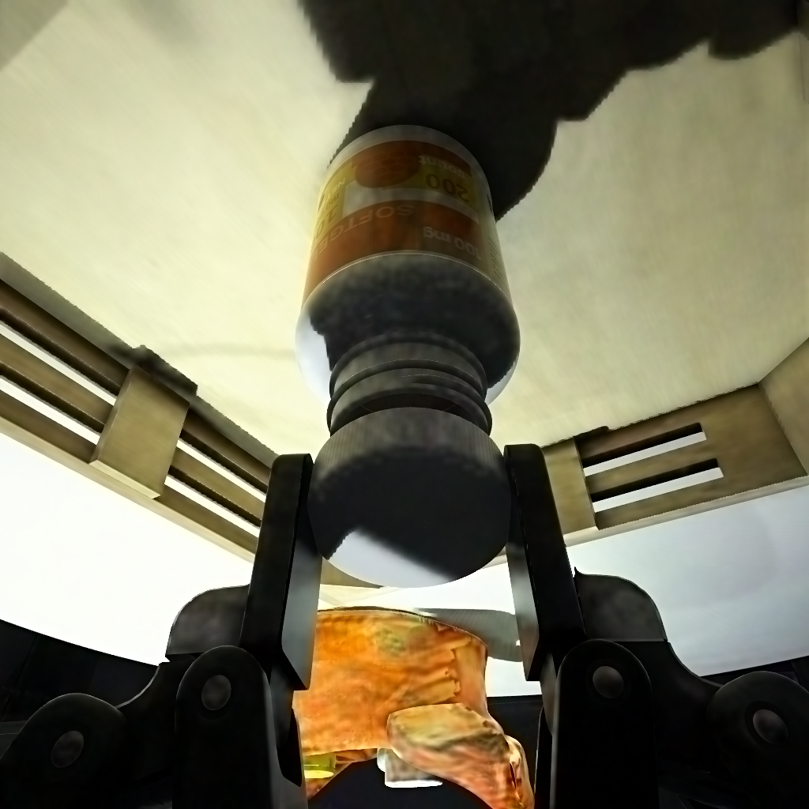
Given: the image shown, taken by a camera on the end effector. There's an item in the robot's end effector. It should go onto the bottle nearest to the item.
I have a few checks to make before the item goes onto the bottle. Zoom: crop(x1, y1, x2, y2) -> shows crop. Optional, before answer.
crop(250, 300, 570, 620)
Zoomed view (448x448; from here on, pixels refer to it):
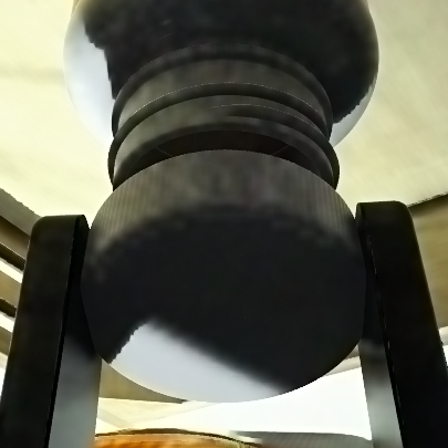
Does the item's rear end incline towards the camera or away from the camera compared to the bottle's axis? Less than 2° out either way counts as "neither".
Towards
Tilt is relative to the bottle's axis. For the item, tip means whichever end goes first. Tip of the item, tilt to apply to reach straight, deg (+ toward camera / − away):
13°
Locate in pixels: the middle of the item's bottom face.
(223, 258)
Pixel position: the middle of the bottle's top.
(223, 197)
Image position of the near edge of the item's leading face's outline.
(221, 148)
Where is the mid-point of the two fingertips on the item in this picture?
(223, 239)
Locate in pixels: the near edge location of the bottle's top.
(221, 122)
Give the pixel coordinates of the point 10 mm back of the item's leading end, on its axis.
(225, 310)
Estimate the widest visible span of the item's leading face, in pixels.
274
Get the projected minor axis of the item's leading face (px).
198
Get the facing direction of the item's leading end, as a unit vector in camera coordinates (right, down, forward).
[-0.01, -0.59, 0.81]
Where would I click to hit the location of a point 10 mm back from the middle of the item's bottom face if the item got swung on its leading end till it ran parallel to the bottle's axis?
(225, 319)
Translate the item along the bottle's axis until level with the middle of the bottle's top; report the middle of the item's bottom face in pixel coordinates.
(222, 196)
